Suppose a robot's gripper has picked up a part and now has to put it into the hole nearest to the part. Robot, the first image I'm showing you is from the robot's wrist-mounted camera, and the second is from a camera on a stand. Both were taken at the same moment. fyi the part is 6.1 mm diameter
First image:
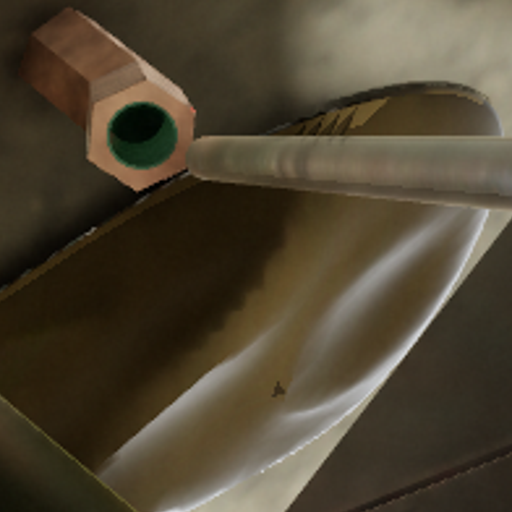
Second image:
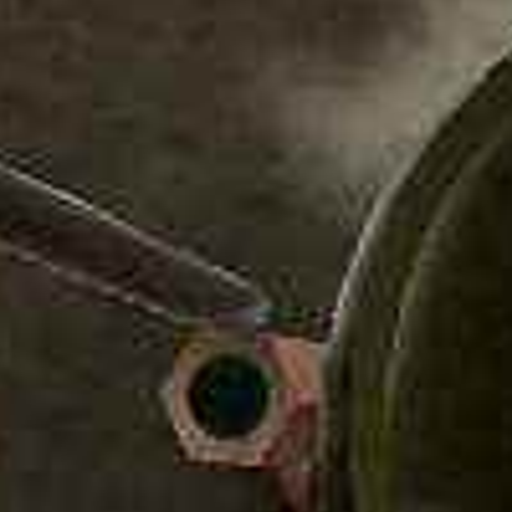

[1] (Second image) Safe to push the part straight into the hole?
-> No. Swing the part's back end 8 degrees down in the image and 8 degrees closer to the camera, pivoting on its leading end. Move the part 9 mm down in the image and 2 mm farther from the camera. Then guide it straight in.
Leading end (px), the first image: (205, 158)
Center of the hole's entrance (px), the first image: (142, 135)
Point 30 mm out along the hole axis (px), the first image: (152, 166)
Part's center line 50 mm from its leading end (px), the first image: (312, 163)
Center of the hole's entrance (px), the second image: (228, 396)
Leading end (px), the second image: (247, 315)
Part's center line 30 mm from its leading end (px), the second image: (47, 226)
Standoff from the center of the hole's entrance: 2 mm
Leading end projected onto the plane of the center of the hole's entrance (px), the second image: (255, 316)
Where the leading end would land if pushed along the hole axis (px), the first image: (204, 156)
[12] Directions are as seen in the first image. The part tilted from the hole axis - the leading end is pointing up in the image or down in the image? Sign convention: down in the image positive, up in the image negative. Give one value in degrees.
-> 7
